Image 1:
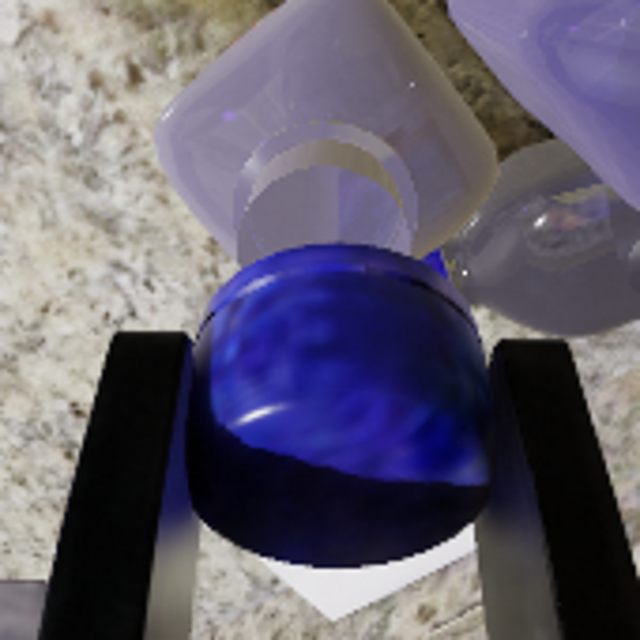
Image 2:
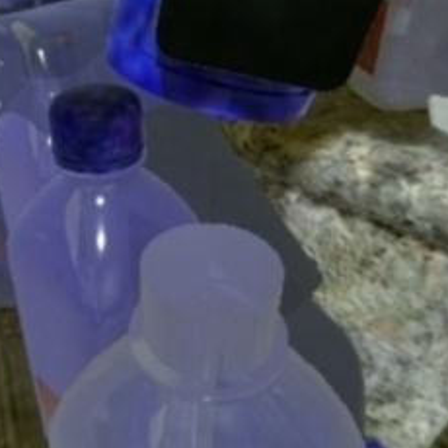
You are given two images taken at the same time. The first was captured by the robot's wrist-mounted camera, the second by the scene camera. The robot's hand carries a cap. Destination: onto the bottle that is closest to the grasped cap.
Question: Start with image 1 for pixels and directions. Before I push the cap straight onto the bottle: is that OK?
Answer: No. Swing the cap's rear end 15° toward the camera, pivoting on its leading end. Move the cap 1.6 mm left and 1.9 mm away from the camera. Then slide it straight on.
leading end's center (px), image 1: (337, 356)
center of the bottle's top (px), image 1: (324, 250)
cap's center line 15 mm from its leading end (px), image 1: (338, 468)
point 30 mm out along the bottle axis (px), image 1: (323, 350)
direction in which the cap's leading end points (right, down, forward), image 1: [-0.03, -0.59, 0.81]
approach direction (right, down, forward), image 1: [-0.04, -0.36, 0.93]
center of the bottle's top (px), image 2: (210, 263)
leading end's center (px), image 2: (206, 76)
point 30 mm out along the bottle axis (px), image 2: (219, 108)
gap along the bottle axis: 34.5 mm
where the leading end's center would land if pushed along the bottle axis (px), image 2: (198, 258)
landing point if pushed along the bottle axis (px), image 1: (335, 238)

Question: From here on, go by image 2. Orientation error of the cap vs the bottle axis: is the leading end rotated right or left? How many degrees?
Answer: left, 15°
